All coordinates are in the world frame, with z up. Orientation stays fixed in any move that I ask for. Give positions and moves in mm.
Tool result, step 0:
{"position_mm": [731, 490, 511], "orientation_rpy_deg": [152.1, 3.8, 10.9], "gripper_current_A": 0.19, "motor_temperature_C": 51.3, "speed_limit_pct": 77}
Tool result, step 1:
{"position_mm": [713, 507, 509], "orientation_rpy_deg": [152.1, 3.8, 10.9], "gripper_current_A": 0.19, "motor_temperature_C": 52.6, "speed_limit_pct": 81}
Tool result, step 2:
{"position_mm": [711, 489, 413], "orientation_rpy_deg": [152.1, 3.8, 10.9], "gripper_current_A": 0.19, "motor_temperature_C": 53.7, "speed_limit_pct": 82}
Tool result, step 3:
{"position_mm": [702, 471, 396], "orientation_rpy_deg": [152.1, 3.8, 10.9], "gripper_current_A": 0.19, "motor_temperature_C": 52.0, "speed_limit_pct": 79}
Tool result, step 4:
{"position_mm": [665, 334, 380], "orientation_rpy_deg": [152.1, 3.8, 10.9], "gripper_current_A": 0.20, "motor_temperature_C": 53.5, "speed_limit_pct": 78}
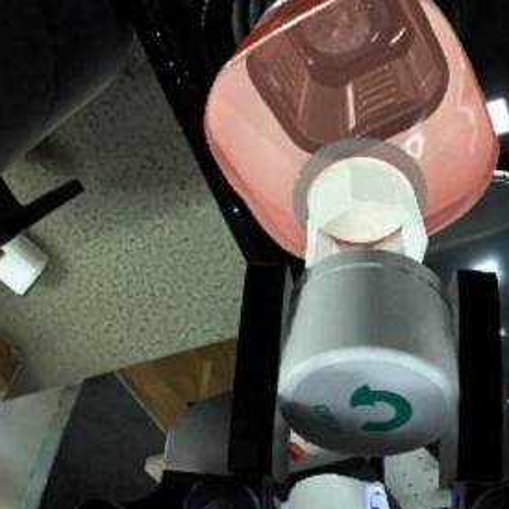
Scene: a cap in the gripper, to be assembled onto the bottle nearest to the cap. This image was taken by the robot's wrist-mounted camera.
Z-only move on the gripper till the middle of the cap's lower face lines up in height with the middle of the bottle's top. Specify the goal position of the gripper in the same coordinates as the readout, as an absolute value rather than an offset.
[665, 334, 365]
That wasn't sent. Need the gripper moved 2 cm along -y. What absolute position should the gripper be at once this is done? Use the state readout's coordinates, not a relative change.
[665, 314, 380]
